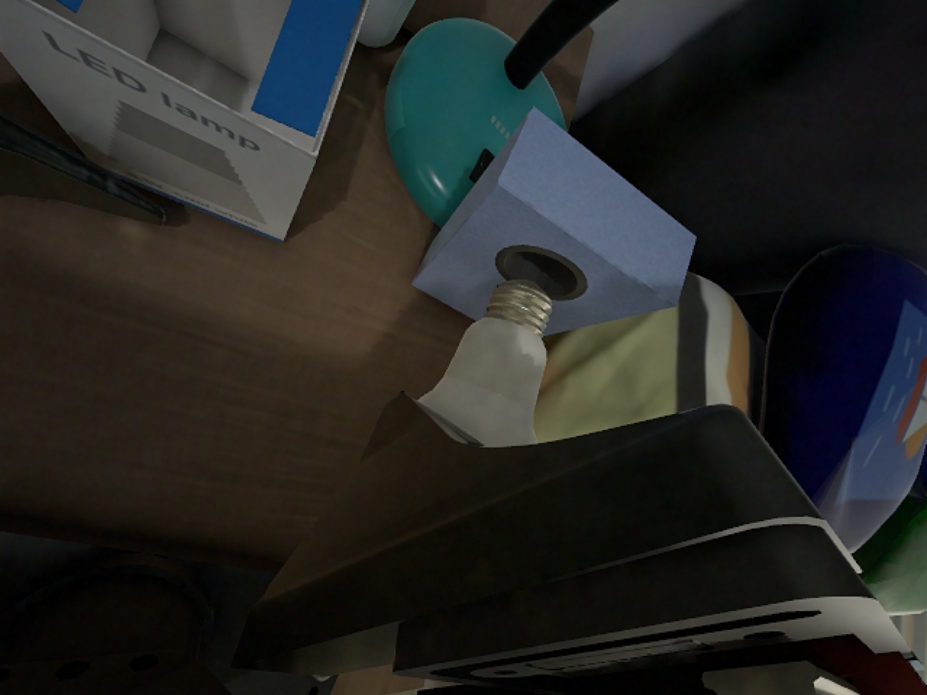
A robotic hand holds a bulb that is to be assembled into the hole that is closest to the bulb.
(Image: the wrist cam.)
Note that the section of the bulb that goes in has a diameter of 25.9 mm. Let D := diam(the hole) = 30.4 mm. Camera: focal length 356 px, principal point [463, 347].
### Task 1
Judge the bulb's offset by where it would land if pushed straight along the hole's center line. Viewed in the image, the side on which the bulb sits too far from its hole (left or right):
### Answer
Left
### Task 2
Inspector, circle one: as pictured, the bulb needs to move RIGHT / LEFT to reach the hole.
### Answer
Right
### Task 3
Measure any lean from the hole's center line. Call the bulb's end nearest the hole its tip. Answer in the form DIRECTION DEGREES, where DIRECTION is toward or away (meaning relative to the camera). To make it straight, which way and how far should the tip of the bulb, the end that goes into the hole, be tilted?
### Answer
away 6
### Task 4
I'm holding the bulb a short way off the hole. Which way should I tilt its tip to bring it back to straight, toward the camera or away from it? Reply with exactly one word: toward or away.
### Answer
away
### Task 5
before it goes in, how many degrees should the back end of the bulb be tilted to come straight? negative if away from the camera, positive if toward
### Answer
+6°
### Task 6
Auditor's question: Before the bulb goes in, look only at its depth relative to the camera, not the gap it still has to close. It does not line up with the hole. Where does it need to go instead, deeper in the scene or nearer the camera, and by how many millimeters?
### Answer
Nearer the camera, 7.9 mm
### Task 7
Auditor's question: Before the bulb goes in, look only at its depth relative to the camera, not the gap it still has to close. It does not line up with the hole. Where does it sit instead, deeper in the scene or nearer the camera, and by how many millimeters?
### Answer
Deeper in the scene, 7.9 mm
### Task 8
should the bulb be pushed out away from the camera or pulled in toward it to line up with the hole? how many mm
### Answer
pulled in toward the camera, 7.9 mm
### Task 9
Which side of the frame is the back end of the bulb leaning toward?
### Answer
Right
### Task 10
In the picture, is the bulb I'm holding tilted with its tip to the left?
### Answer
Yes
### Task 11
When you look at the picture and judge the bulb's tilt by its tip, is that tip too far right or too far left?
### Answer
The tip is too far left.
